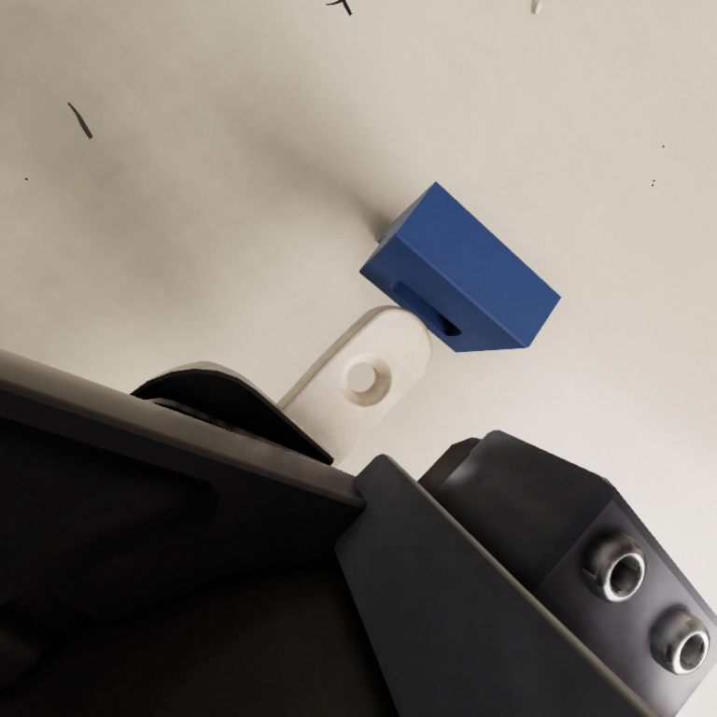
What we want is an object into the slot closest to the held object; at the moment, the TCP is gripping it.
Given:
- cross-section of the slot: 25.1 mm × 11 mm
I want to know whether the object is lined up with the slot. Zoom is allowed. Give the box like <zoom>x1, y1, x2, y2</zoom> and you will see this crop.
<zoom>220, 220, 510, 510</zoom>
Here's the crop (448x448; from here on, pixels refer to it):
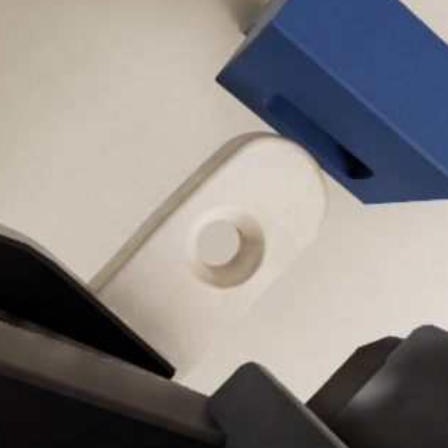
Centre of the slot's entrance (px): (317, 138)
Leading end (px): (305, 154)
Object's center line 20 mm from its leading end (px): (230, 230)
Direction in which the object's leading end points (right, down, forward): [0.70, -0.70, 0.11]
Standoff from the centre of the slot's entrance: 0.47 cm
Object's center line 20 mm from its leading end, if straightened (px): (243, 240)
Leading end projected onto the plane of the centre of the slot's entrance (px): (319, 135)

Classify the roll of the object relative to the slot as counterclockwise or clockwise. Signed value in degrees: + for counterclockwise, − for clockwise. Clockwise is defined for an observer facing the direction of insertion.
-8

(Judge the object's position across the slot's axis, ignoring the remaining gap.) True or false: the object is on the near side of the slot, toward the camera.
True

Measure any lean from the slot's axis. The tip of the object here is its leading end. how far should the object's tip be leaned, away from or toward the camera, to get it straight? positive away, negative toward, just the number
+2°
